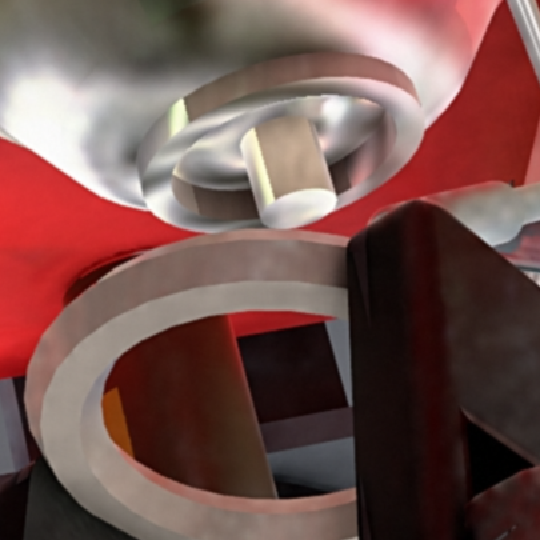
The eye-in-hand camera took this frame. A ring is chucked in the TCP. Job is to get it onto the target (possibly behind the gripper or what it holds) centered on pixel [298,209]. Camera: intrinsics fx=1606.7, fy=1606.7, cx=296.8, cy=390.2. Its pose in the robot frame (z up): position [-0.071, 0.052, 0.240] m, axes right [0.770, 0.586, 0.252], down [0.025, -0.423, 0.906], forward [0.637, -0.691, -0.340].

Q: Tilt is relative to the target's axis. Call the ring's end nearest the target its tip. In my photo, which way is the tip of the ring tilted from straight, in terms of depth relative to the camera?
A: Away from the camera
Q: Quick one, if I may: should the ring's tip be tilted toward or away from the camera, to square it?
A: Toward
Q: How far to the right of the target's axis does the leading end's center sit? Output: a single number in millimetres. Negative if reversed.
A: -7
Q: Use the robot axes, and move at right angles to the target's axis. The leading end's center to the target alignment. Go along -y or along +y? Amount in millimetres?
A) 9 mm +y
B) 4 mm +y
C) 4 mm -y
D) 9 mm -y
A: D
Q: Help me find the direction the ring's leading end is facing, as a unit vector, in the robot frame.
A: [0.39, -0.12, -0.91]
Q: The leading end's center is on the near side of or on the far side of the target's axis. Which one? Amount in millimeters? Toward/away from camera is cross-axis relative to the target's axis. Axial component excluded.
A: 19 mm to the near side
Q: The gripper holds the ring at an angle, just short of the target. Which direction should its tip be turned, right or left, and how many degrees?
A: Left, 12 degrees
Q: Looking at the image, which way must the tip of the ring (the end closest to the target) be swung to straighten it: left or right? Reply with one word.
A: left
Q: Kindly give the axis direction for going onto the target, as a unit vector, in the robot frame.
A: [0.00, 0.00, -1.00]
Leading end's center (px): (271, 389)
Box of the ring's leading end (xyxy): [36, 220, 505, 524]
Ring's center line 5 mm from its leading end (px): (271, 435)
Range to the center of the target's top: 16.4 cm
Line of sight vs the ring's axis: 50°
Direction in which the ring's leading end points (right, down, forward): [0.00, -0.76, 0.64]
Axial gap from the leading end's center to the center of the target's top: 25 mm
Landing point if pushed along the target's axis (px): (204, 141)
